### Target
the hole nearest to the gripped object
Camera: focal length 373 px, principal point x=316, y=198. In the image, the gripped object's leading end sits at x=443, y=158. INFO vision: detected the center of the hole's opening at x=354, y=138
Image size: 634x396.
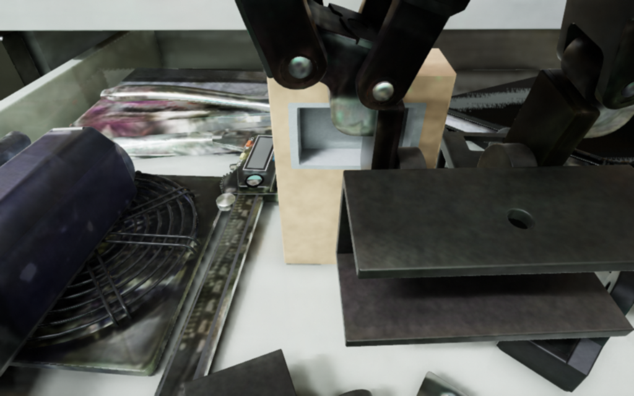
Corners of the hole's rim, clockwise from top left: x=296, y=106, x=417, y=107, x=407, y=166, x=298, y=165
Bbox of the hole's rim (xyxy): [296, 106, 417, 166]
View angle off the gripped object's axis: 42°
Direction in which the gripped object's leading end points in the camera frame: [-0.05, -0.68, 0.73]
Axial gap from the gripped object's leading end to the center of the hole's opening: 18.1 mm
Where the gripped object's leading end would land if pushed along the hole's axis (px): x=432, y=132

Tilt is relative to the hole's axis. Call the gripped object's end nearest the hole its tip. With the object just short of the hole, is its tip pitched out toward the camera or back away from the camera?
Out toward the camera

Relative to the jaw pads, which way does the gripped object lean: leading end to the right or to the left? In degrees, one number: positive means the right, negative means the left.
-1

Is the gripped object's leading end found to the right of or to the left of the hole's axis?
Right

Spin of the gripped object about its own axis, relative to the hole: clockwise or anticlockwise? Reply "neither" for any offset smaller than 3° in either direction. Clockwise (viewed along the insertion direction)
neither
